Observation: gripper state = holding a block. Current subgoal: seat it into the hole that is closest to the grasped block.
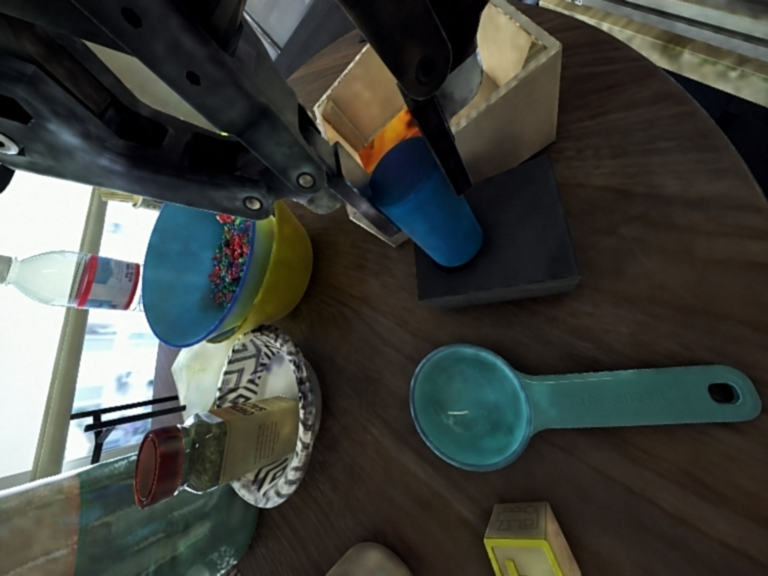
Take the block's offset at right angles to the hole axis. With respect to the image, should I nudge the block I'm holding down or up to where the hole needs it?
down

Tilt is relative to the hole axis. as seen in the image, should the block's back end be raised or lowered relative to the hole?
it should be lowered.

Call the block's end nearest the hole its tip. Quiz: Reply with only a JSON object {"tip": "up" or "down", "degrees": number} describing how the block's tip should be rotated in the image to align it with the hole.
{"tip": "up", "degrees": 7}

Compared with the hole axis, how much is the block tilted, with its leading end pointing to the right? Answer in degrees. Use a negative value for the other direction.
2

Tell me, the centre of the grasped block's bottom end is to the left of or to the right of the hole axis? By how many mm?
right, 3 mm

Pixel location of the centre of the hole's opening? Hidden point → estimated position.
(452, 247)

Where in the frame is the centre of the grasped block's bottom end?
(455, 242)

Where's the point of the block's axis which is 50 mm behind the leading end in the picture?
(412, 187)

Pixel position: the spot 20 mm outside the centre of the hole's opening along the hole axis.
(439, 234)

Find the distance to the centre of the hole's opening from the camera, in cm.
14.4 cm

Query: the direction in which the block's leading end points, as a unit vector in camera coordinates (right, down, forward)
[0.57, 0.29, 0.77]

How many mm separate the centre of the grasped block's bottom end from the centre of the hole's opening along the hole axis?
4 mm

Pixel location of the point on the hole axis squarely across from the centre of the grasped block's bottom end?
(450, 245)

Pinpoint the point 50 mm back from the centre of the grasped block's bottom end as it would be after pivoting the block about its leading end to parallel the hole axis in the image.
(416, 198)

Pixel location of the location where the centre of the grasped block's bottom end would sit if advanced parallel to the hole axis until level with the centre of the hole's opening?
(457, 244)

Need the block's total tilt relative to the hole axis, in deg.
7 deg
